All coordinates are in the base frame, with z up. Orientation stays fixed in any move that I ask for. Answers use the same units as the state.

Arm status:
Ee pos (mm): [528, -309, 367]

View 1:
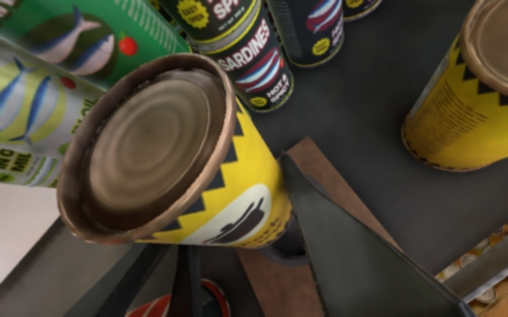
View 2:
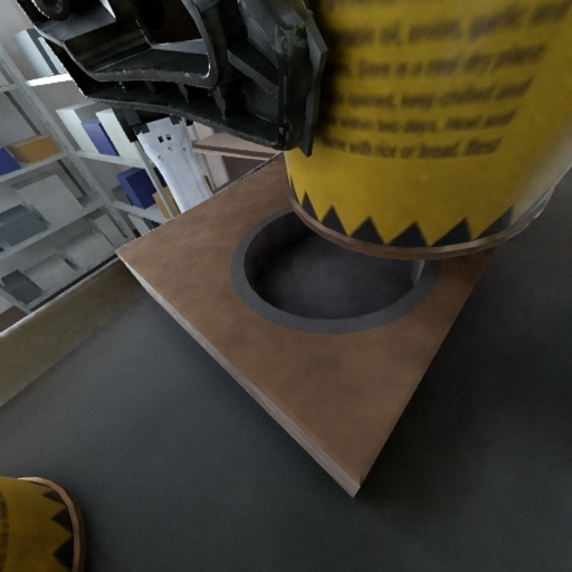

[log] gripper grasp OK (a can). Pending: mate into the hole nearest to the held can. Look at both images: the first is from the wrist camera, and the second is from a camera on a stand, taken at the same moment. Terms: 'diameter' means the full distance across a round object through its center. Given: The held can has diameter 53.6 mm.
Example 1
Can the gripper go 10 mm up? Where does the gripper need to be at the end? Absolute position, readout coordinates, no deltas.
[528, -309, 377]

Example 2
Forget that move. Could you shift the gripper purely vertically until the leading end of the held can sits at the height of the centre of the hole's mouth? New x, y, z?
[528, -309, 344]
